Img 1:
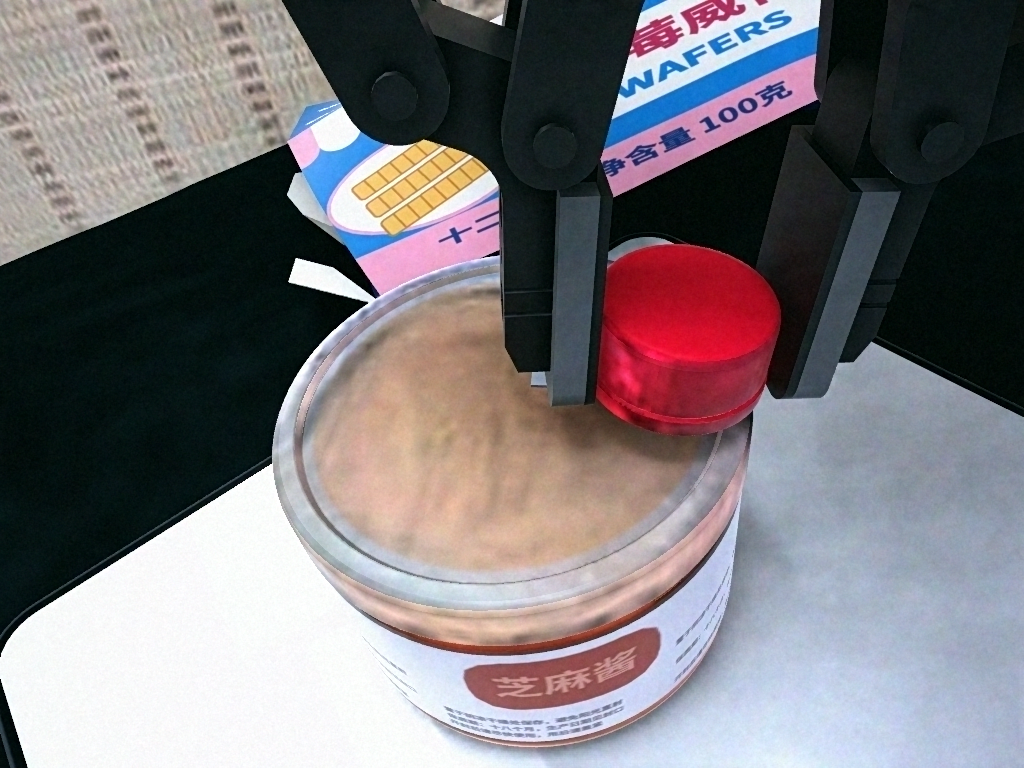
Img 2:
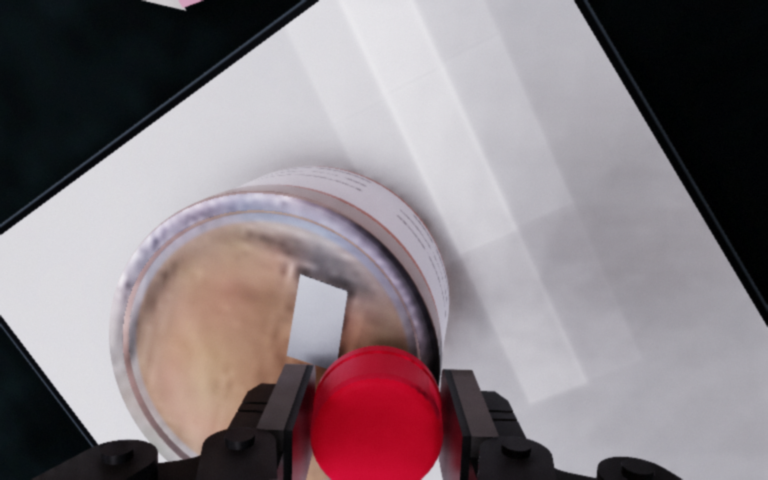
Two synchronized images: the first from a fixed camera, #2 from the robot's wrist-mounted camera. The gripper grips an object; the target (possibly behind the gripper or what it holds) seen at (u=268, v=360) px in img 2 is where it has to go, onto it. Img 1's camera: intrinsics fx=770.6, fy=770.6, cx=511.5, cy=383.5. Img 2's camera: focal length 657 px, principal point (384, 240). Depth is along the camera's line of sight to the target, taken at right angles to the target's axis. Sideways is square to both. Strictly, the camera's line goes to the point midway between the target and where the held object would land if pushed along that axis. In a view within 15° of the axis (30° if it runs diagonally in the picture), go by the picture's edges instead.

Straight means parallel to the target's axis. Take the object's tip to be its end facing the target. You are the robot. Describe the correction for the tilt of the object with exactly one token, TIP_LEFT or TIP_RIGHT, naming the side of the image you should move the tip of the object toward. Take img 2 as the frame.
TIP_RIGHT

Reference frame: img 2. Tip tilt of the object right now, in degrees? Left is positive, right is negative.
+7.5°

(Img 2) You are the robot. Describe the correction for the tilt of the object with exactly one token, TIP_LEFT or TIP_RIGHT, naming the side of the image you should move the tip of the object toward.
TIP_RIGHT

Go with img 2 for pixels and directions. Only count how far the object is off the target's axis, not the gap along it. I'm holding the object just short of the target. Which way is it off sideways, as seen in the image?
Right.
